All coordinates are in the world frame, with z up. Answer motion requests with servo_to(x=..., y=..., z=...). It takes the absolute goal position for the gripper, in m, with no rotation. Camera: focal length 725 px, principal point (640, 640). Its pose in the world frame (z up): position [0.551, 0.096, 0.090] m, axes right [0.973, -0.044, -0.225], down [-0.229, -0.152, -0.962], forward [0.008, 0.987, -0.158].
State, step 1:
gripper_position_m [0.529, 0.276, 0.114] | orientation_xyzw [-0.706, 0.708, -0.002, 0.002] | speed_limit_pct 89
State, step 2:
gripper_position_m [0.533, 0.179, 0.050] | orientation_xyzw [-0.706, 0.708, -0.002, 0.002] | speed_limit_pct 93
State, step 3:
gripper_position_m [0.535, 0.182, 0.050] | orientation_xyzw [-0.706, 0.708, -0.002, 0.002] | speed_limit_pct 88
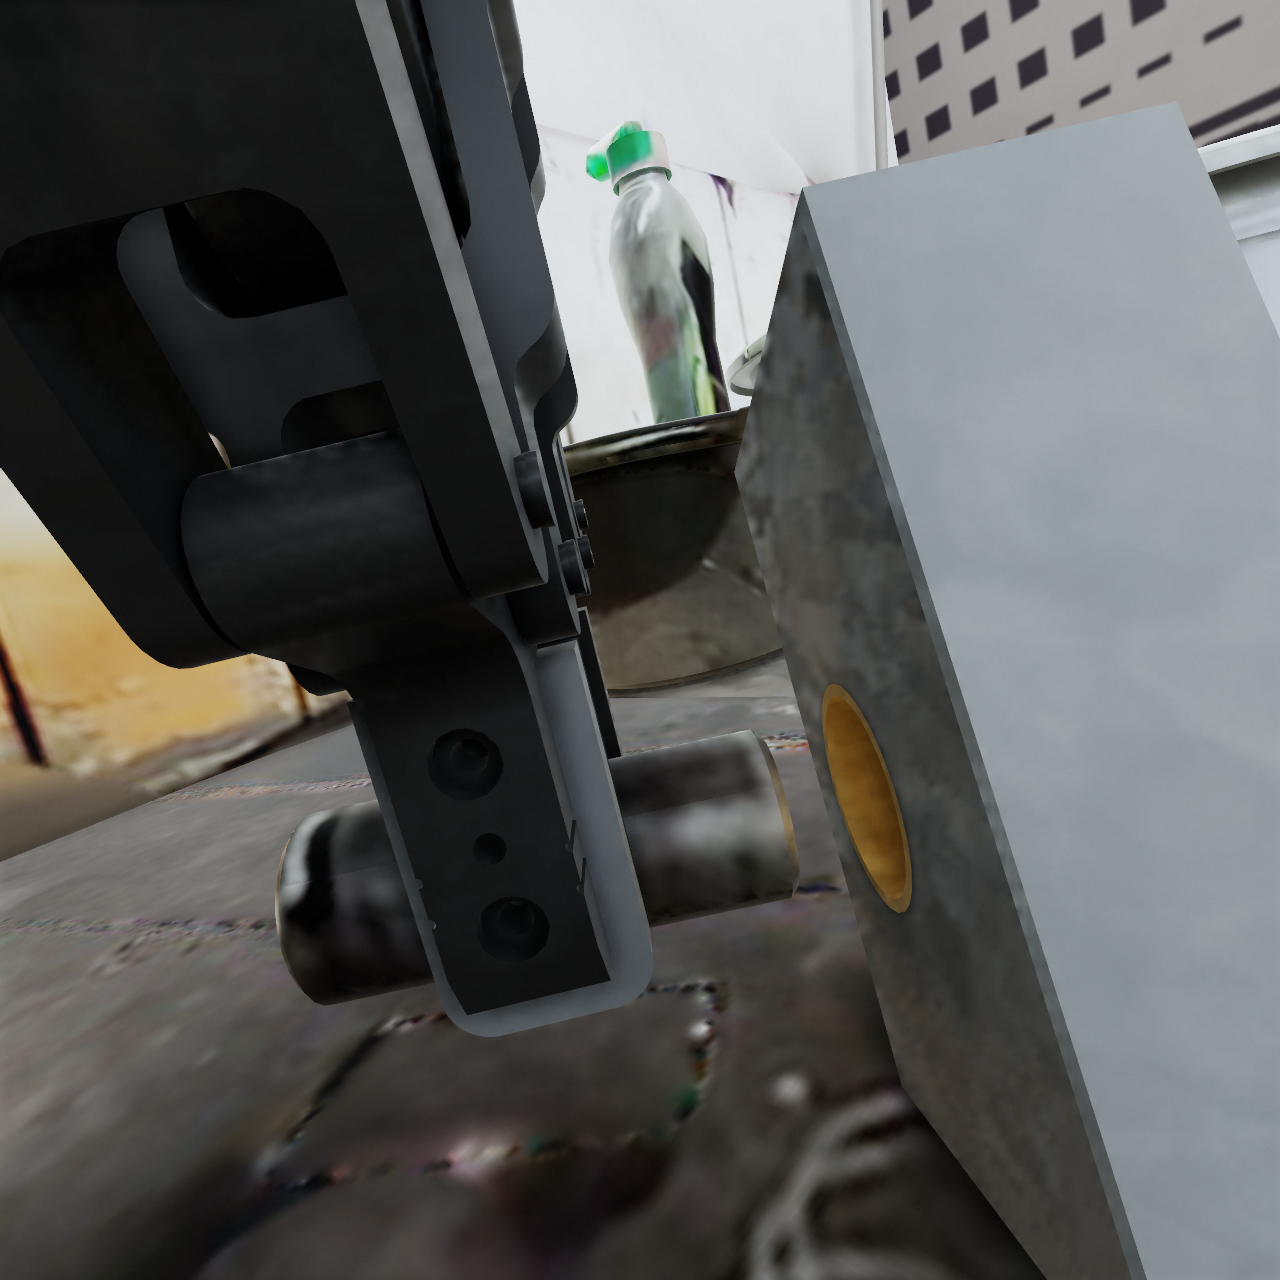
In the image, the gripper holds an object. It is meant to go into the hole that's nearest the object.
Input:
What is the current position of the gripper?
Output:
[0.535, 0.182, 0.050]
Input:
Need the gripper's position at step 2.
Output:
[0.533, 0.179, 0.050]
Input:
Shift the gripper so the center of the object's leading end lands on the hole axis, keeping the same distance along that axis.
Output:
servo_to(x=0.535, y=0.171, z=0.055)
